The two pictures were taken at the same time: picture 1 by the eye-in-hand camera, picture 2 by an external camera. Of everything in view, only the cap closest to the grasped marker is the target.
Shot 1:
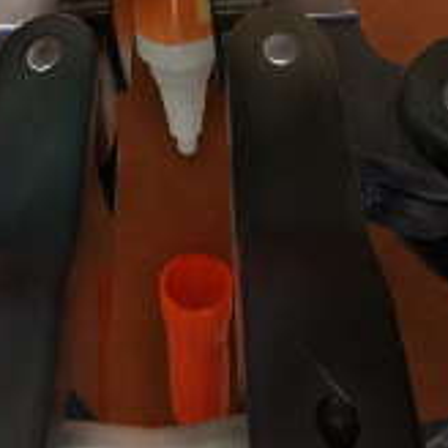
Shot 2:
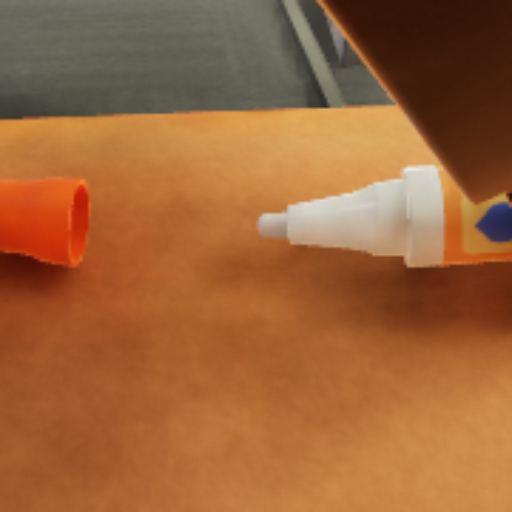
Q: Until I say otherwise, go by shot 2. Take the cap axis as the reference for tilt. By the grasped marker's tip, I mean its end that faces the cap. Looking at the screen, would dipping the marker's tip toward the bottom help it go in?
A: No
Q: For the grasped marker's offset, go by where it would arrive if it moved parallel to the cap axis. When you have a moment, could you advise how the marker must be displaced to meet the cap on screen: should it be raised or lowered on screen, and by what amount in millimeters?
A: Lowered, 1.8 mm
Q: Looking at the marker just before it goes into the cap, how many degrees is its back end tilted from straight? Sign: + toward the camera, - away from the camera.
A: +3.7°
